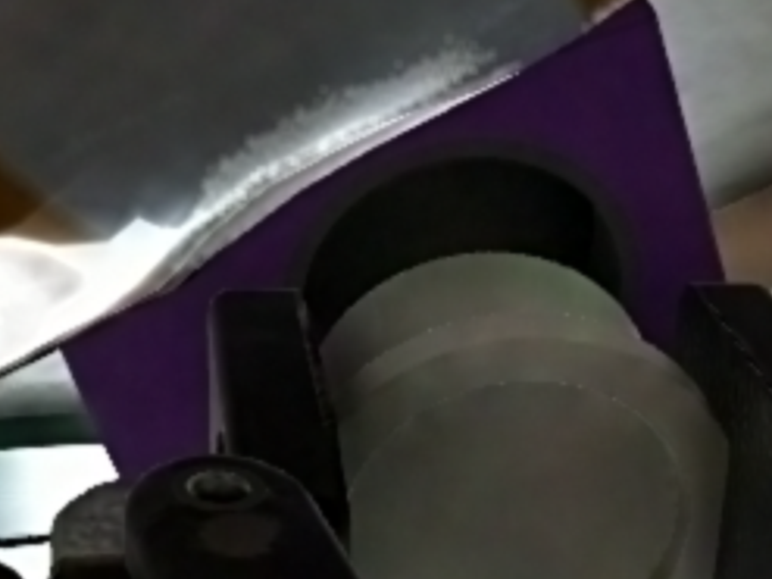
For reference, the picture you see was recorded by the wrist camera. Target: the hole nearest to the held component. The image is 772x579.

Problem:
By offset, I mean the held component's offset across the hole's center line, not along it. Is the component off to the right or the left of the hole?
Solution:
It's off to the left.
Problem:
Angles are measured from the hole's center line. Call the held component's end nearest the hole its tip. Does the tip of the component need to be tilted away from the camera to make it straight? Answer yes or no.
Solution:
no
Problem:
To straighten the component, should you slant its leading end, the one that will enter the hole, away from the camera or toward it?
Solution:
toward
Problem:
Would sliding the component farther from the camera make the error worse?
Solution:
No
